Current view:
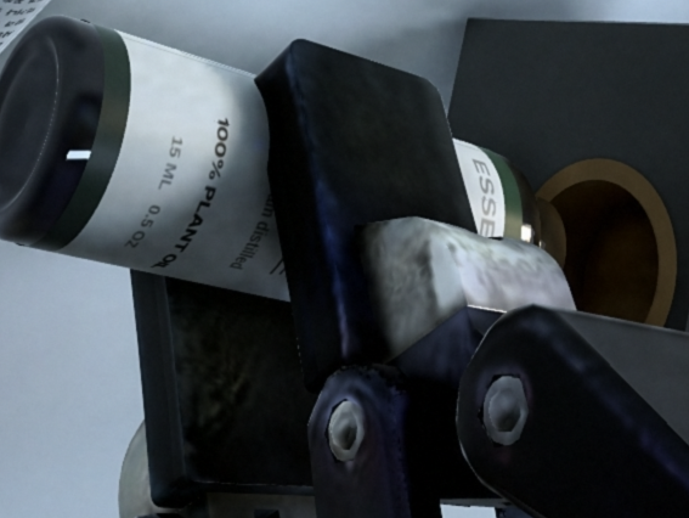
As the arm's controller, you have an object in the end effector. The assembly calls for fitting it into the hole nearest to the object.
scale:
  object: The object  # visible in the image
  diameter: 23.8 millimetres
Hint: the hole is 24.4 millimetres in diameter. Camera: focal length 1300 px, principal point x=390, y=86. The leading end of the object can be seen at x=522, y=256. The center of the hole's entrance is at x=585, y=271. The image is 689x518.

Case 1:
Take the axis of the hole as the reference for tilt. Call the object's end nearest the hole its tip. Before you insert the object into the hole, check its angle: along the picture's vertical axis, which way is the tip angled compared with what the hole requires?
Down
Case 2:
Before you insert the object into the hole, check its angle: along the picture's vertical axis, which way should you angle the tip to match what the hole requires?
Up
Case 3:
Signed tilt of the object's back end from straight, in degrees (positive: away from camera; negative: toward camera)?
+2°
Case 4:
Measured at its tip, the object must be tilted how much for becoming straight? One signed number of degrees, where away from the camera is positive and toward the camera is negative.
+2°
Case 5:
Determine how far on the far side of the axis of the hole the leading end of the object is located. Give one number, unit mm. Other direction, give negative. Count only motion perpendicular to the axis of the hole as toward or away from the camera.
4
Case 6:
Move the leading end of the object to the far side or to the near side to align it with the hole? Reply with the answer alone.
near side
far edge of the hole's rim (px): x=522, y=259
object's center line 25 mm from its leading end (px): x=370, y=215
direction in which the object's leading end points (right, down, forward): [0.78, 0.27, 0.56]
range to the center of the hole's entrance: 17.5 cm
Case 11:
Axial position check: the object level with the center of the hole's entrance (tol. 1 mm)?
no
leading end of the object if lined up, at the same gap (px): x=544, y=263
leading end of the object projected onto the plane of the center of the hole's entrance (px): x=563, y=263
